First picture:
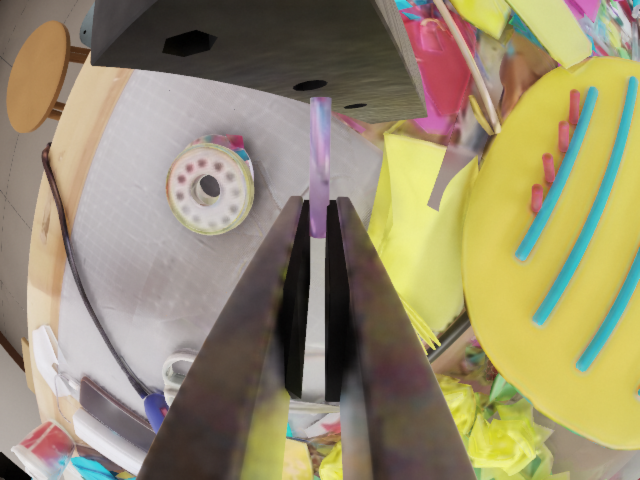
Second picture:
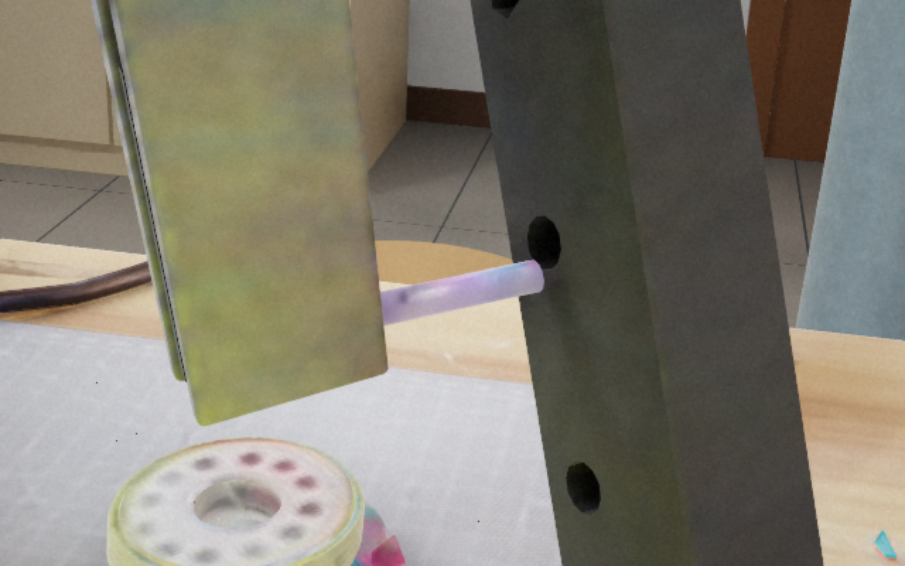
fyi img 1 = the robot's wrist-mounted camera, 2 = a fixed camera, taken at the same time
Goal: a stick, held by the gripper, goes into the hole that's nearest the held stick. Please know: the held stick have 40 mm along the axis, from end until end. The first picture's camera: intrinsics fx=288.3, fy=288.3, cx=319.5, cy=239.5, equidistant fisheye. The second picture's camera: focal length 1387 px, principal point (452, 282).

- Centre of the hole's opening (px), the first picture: (310, 85)
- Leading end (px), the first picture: (320, 97)
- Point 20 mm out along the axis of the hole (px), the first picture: (320, 157)
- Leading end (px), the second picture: (536, 275)
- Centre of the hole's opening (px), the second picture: (543, 243)
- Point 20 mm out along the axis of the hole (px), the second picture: (440, 263)
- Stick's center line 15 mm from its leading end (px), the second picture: (452, 294)
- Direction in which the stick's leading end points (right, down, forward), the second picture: [0.92, -0.20, 0.34]
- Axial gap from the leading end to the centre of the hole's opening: 2.8 mm
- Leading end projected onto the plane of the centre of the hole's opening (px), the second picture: (550, 272)
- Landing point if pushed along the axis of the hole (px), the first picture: (319, 88)
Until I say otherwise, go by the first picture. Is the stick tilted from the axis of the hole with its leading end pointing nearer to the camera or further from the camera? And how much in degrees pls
Nearer, 5°
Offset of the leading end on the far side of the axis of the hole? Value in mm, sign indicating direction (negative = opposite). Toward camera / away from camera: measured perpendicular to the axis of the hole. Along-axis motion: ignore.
+4.4
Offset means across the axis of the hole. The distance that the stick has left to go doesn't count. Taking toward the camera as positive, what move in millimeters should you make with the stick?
4.4 mm
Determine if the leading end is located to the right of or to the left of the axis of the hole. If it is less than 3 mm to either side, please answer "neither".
neither
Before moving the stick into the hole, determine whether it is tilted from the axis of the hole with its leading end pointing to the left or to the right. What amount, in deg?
Right, 9°
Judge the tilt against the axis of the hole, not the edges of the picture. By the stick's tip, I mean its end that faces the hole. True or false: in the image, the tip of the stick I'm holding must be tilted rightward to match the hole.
False
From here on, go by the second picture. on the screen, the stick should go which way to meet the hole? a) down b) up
b
